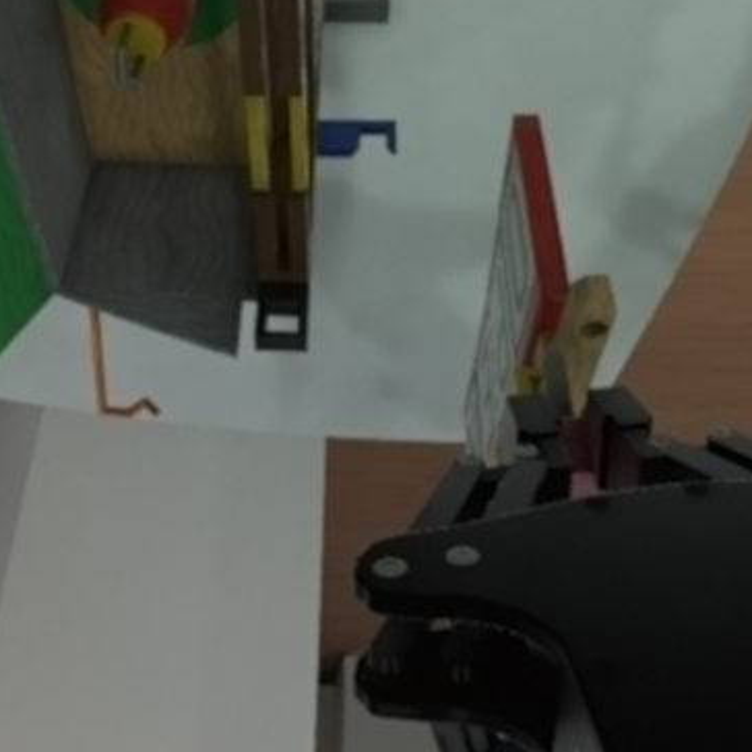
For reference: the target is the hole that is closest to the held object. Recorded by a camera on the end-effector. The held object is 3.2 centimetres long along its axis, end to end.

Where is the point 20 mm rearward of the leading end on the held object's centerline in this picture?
(563, 431)
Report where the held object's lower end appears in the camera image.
(551, 346)
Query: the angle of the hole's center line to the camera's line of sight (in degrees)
57.9°
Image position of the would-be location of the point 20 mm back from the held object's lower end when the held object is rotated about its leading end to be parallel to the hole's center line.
(562, 426)
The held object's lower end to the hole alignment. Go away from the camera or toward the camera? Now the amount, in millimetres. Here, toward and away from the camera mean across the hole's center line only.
Toward, 2 mm
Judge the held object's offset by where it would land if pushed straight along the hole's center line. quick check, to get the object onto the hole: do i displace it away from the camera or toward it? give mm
toward the camera, 2 mm
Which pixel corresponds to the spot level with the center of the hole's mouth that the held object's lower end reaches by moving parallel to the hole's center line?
(550, 341)
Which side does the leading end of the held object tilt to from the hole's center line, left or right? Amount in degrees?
Left, 0.1°
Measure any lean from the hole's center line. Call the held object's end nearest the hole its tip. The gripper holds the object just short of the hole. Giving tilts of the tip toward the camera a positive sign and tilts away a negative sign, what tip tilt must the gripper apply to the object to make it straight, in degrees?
-8.6°
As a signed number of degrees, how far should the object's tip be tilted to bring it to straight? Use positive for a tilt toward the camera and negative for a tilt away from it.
-8.6°
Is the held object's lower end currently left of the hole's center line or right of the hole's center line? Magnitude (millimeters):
Left, 9 mm
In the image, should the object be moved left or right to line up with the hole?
Right
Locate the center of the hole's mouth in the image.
(592, 329)
